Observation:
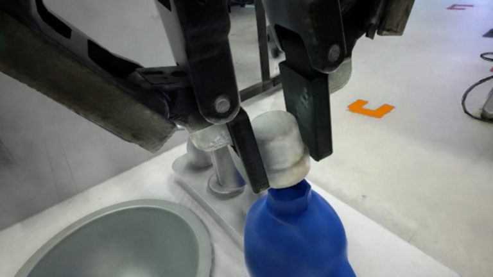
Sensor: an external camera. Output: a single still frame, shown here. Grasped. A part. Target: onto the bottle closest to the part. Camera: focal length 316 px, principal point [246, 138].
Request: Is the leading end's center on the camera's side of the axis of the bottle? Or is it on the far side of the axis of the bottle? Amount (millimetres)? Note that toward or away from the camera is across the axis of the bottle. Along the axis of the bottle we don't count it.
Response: Camera's side, 2.1 mm

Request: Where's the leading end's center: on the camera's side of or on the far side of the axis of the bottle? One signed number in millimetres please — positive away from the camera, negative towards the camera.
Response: -2.1

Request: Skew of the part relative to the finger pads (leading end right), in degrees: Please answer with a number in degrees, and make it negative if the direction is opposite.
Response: -1

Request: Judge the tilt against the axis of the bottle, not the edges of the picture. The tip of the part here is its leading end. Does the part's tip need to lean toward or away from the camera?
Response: It needs to lean toward the camera.

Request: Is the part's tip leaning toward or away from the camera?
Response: It's leaning away from the camera.

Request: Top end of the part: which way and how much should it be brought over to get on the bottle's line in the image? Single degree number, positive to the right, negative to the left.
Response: 6°

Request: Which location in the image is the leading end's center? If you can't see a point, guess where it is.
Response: [281, 167]

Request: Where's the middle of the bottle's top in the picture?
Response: [289, 187]

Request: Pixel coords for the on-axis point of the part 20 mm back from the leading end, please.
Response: [273, 130]

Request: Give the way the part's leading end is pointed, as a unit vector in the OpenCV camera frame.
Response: [0.23, 0.76, 0.61]

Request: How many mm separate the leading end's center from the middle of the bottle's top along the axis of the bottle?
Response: 13.9 mm

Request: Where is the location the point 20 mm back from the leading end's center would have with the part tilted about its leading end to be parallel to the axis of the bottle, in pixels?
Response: [278, 127]

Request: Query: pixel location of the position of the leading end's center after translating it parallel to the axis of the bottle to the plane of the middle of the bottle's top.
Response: [283, 191]
